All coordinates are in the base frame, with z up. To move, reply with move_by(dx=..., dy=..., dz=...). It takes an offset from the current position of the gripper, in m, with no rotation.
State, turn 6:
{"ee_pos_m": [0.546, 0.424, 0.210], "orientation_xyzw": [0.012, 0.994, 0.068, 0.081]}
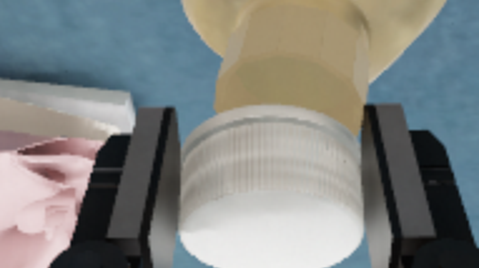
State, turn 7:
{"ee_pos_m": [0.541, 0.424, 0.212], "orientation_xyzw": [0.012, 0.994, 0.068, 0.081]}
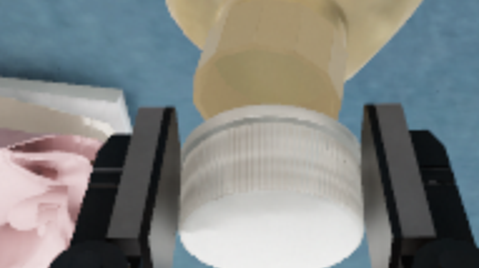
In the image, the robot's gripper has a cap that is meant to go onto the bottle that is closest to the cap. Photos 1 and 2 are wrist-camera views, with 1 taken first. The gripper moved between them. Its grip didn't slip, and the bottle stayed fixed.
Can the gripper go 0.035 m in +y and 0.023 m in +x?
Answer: move_by(dx=0.023, dy=0.035, dz=0.000)
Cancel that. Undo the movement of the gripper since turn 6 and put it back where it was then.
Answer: move_by(dx=0.005, dy=0.000, dz=-0.002)
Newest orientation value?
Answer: [0.012, 0.994, 0.068, 0.081]
